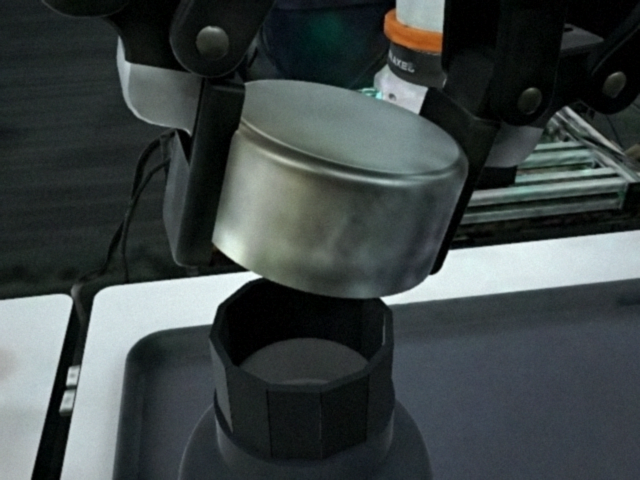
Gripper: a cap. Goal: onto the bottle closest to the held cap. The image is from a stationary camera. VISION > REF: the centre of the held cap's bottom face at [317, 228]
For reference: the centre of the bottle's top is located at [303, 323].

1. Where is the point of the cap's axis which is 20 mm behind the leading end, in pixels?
[341, 140]
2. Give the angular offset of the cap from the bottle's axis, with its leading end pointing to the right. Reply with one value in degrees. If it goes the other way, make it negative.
-13.8
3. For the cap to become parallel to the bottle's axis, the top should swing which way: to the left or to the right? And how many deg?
Left, 13.8°
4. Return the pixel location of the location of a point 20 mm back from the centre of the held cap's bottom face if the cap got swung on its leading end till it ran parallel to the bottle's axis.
[316, 141]
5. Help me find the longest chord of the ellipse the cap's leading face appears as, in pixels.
240 px
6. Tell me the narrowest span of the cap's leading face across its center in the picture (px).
112 px
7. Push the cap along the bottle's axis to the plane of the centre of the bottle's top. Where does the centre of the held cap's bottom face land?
[319, 330]
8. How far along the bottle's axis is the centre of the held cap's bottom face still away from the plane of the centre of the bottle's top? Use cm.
2.8 cm
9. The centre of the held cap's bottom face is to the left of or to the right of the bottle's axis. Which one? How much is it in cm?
Right, 0.4 cm
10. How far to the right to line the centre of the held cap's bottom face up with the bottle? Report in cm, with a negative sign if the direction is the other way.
-0.4
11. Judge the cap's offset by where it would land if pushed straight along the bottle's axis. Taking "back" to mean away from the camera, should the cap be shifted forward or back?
back
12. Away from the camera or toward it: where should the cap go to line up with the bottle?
Away from it
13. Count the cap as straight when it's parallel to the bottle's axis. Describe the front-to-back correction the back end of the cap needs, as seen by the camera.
Leaning toward the camera
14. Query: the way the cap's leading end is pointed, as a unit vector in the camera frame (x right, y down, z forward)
[-0.23, 0.85, 0.47]
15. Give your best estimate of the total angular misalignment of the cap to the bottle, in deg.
14.5°
